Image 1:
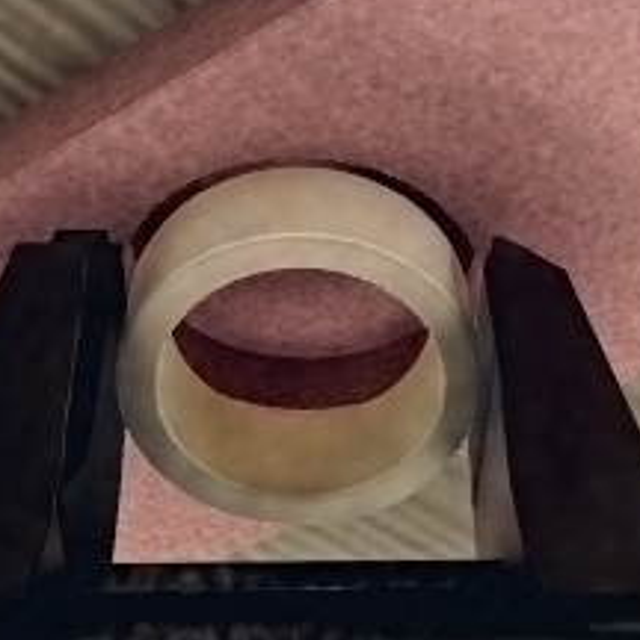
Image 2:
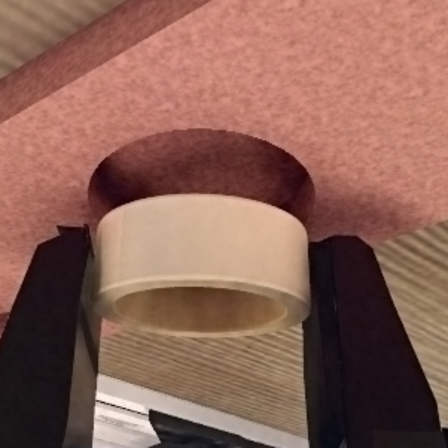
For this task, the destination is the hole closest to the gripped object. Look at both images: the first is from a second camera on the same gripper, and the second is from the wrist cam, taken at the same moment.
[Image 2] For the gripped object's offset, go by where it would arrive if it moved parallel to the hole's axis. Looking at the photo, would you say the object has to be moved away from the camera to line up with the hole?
No
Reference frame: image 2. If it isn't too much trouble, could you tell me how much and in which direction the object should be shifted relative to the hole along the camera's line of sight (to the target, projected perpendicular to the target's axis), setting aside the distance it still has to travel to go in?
2.8 mm toward the camera
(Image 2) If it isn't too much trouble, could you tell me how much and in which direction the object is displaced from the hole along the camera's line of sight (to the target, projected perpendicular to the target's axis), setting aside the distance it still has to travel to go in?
2.8 mm away from the camera
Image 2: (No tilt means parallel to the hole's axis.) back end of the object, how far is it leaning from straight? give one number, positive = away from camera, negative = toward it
+11°
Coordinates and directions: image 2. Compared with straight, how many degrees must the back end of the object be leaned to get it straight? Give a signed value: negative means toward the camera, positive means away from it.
-11°
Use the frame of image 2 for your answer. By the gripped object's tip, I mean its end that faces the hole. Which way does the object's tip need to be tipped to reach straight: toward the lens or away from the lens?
Away from the lens, by 11°.
